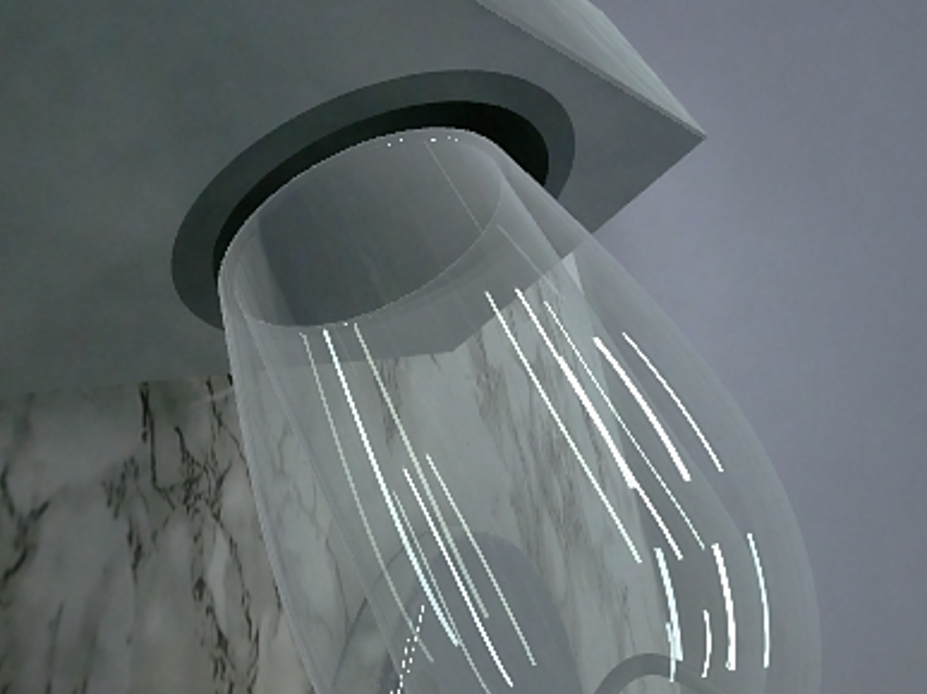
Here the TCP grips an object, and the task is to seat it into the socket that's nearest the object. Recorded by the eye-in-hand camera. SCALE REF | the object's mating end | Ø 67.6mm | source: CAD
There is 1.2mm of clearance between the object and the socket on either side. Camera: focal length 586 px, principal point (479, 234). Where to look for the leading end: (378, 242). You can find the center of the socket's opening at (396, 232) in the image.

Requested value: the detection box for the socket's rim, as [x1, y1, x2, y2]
[212, 102, 547, 325]
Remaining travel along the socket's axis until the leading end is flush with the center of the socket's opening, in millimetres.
4 mm
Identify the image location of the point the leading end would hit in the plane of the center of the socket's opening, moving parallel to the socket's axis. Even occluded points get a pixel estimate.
(372, 227)
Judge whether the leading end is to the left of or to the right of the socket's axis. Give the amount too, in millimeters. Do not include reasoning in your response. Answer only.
left, 4 mm
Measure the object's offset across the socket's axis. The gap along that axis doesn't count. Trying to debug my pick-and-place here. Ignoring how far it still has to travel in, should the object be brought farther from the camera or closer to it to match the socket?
Farther
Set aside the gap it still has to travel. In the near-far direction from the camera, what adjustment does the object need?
Move it farther from the camera.
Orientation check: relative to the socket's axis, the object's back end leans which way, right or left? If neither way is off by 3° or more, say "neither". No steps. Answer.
right
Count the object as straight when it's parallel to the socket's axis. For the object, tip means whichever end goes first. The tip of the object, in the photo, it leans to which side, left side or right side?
left
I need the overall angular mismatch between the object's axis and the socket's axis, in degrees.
4°
